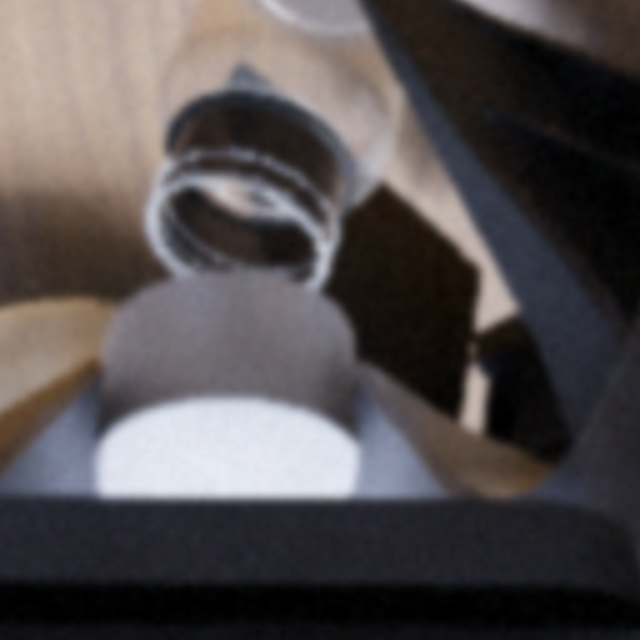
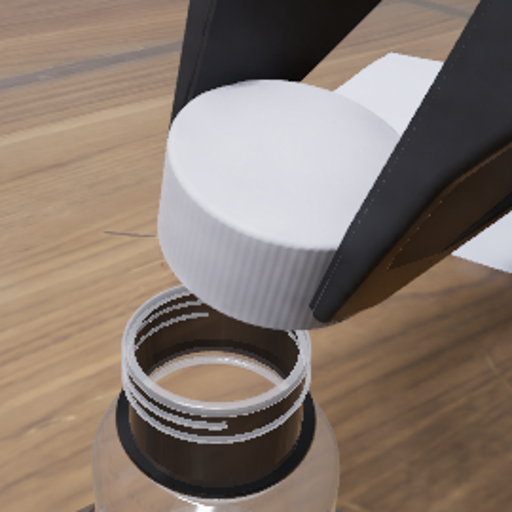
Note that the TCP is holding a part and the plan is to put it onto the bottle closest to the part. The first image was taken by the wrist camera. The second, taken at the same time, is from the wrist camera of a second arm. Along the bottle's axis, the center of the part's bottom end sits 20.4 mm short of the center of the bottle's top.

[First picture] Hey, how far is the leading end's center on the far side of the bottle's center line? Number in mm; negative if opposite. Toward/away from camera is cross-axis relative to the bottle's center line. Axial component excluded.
-8
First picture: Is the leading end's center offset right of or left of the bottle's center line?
right
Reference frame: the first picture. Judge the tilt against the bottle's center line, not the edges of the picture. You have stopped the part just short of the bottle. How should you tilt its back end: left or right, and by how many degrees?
Left, 15°
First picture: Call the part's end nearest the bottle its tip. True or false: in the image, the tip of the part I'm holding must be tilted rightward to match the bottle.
True
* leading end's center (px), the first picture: [234, 343]
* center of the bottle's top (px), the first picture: [234, 246]
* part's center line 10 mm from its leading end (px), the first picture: [233, 412]
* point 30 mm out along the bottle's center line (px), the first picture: [180, 422]
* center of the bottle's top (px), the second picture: [216, 336]
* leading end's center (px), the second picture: [272, 240]
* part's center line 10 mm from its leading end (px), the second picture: [284, 195]
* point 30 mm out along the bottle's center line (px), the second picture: [216, 185]
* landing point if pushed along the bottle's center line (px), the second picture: [267, 339]
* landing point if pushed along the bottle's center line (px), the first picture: [267, 227]
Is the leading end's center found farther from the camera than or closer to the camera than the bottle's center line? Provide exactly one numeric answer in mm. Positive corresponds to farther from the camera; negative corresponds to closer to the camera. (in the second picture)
0
